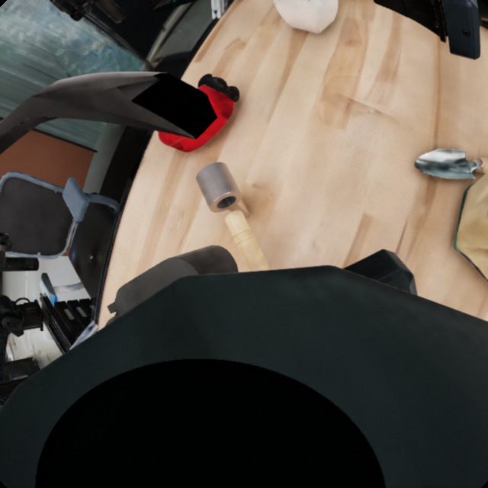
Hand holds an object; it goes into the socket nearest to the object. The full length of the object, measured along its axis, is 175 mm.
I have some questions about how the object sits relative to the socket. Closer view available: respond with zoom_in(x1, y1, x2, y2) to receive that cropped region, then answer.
zoom_in(170, 180, 280, 290)
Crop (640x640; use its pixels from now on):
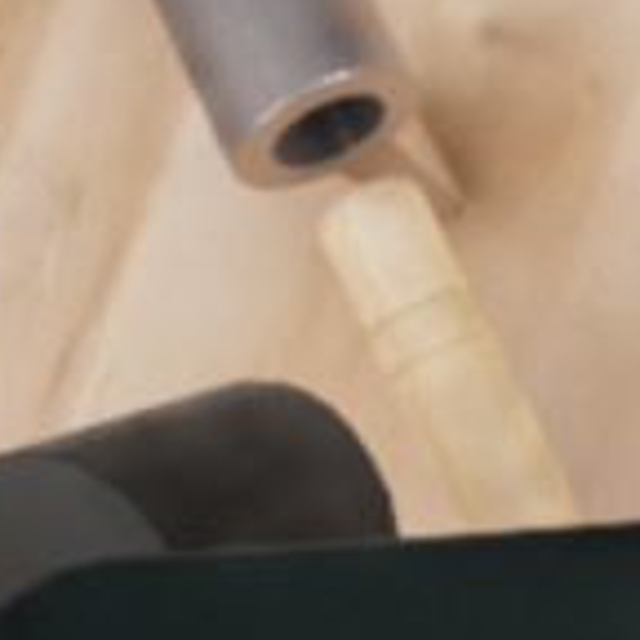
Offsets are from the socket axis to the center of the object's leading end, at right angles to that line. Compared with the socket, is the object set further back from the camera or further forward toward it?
Further back
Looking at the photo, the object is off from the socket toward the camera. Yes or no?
No
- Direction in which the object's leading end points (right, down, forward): [-0.45, -0.89, 0.04]
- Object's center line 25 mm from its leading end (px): [433, 339]
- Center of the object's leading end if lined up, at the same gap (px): [344, 161]
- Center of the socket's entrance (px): [329, 131]
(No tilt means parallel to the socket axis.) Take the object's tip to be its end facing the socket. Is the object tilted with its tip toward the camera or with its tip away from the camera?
It's tilted 11.2° with its tip toward the camera.
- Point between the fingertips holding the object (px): [576, 596]
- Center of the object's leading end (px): [358, 191]
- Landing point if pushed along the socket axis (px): [344, 163]
